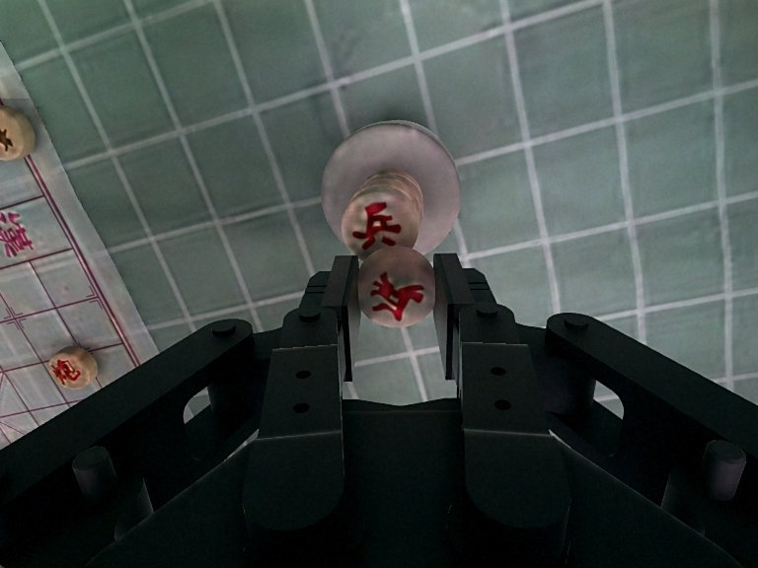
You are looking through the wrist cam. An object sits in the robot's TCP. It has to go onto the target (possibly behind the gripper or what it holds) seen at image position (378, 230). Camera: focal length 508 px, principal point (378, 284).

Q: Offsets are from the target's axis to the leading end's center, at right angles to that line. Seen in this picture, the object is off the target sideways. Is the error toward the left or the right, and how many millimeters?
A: Toward the right, 10 mm
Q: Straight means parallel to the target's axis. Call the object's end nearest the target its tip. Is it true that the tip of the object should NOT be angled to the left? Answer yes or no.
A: yes
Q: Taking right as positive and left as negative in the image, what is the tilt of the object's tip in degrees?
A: -7°
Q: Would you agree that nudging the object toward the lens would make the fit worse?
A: No
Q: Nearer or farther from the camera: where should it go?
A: nearer
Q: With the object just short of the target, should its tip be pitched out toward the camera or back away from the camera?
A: Back away from the camera
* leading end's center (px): (396, 279)
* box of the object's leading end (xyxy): [357, 244, 435, 312]
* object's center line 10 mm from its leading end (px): (396, 295)
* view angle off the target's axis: 18 deg
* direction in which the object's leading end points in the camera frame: [0.02, -0.49, 0.87]
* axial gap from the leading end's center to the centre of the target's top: 5 mm
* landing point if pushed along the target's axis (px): (397, 273)
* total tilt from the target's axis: 8 deg
